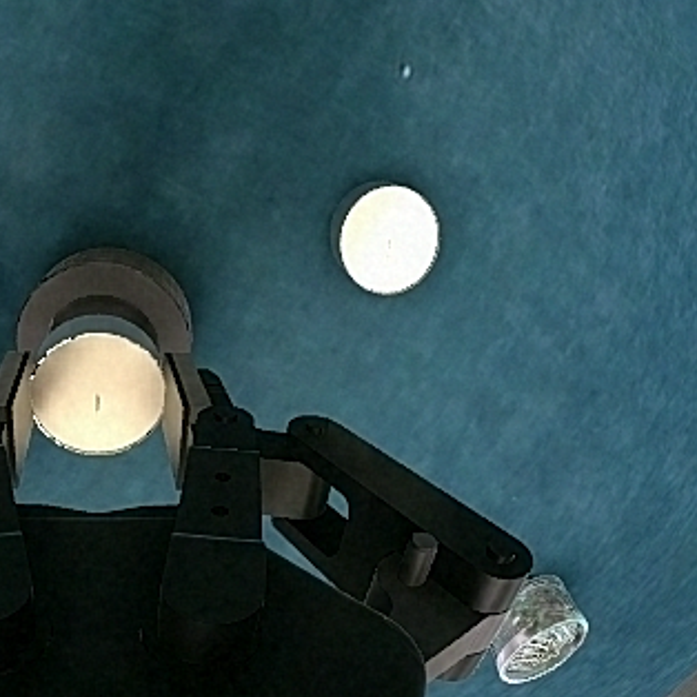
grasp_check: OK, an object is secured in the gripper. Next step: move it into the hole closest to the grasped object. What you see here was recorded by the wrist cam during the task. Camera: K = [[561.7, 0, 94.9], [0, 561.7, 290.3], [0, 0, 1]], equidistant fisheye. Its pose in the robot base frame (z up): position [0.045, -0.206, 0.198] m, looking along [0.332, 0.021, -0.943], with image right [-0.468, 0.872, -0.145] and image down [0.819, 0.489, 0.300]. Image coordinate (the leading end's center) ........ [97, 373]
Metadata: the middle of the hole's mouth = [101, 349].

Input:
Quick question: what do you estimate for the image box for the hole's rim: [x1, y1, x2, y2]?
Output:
[45, 294, 159, 400]

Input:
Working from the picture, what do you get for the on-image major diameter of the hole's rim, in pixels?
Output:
115

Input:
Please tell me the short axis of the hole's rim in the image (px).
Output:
104

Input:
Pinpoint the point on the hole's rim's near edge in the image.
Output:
[118, 297]

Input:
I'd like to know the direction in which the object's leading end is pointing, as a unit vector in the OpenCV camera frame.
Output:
[0.00, -0.30, 0.95]

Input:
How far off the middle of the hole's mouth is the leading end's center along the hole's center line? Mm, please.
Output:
27.7 mm

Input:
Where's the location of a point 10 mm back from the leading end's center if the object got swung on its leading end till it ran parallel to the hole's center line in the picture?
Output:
[92, 389]

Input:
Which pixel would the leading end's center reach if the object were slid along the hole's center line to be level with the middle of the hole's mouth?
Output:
[109, 338]

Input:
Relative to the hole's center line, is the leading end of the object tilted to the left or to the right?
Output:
left

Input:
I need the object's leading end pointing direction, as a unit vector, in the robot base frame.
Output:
[0.07, -0.12, -0.99]

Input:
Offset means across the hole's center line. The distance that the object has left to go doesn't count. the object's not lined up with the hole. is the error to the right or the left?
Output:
to the right

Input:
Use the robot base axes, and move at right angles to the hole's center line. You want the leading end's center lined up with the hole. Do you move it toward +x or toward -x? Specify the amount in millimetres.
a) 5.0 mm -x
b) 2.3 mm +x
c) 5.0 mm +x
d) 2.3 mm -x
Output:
c

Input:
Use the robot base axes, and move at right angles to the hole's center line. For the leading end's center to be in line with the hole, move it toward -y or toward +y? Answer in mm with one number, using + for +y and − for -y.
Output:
-0.3

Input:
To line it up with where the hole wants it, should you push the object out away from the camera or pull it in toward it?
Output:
Push out

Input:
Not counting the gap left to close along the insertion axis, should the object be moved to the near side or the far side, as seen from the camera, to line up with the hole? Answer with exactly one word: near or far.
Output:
far

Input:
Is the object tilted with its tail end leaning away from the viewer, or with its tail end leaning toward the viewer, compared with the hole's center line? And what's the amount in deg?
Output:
3 degrees toward

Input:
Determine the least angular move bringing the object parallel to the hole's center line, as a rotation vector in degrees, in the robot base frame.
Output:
[7, 4, 0]
